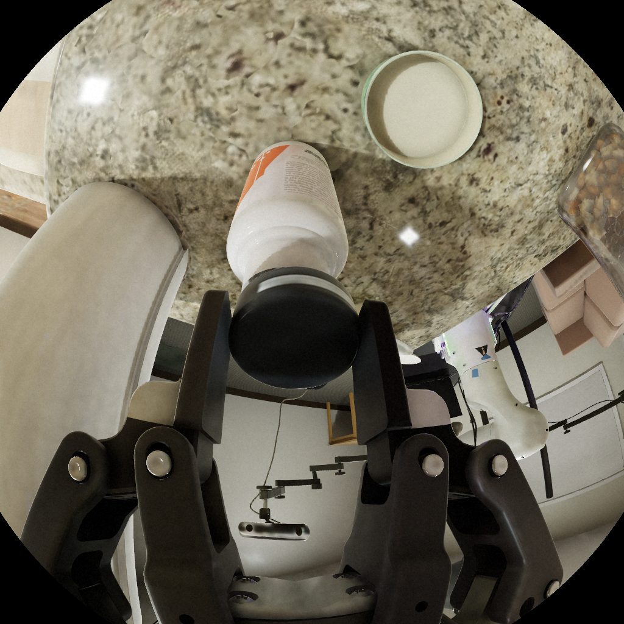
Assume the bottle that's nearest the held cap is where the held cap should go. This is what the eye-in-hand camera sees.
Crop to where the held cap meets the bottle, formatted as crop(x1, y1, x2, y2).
crop(170, 220, 370, 420)
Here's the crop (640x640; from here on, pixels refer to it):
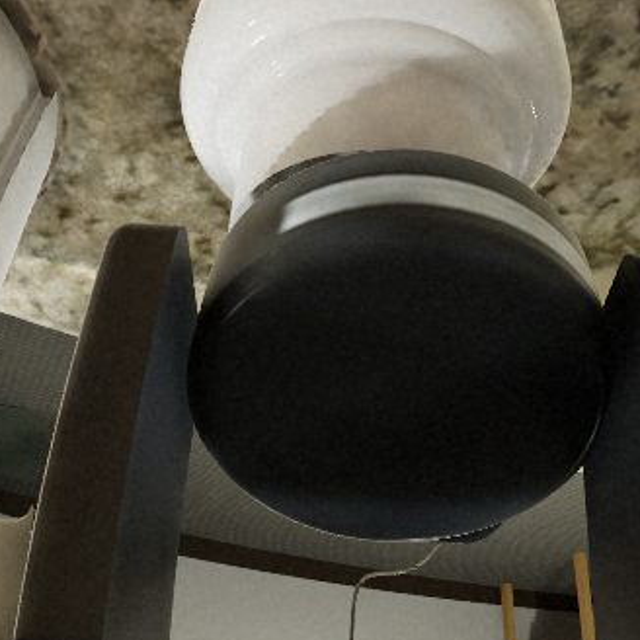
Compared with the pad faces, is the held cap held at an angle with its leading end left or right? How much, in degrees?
0°
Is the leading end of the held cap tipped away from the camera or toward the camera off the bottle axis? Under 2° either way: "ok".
away
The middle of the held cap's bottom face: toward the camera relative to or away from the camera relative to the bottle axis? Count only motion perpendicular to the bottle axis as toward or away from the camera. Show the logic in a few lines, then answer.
Leading end at [400, 322], bottle at [372, 255]
Gap along the axis ≈ 8.3 mm
Pushed straight on, it lands at [399, 258]
Its miss has a component of 3.8 px away from the camera
Scale that way ≈ 5.69 px/mm
Offset = 3.8 / 5.69 = 0.7 mm
Final answer: away
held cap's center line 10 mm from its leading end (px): [402, 388]
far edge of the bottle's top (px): [374, 334]
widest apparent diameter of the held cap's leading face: 386 px
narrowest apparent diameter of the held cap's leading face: 306 px
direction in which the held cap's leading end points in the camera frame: [-0.07, -0.59, 0.80]
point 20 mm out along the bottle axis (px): [370, 420]
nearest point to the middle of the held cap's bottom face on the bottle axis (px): [371, 318]
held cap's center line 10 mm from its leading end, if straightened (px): [401, 407]
